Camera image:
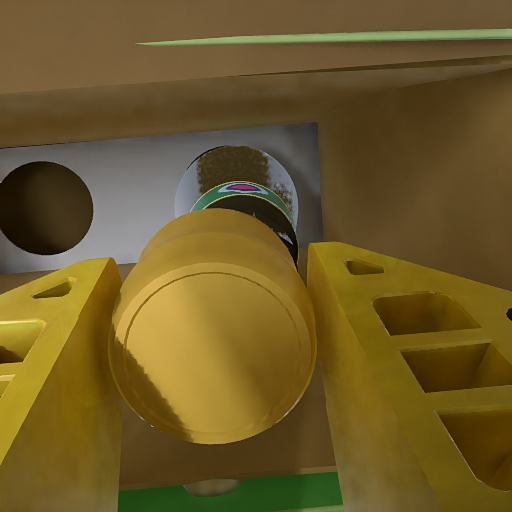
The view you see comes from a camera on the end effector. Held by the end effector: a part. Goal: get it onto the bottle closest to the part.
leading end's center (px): (216, 287)
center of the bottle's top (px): (245, 276)
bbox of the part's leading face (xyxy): [135, 208, 296, 361]
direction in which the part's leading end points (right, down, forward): [-0.05, -0.25, 0.97]

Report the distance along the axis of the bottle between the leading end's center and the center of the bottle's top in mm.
Unclear when looking along the axis: roughly 9 to 24 mm. A side view would settle it.
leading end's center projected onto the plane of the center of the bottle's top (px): (218, 266)
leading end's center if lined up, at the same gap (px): (247, 298)

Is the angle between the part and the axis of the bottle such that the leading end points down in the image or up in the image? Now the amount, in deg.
up, 3°

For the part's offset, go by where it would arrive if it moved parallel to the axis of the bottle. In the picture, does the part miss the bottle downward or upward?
It misses upward in the picture.

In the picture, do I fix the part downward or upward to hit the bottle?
Fix it downward in the picture.

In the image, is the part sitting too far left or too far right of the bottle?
Left

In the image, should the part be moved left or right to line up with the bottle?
Right
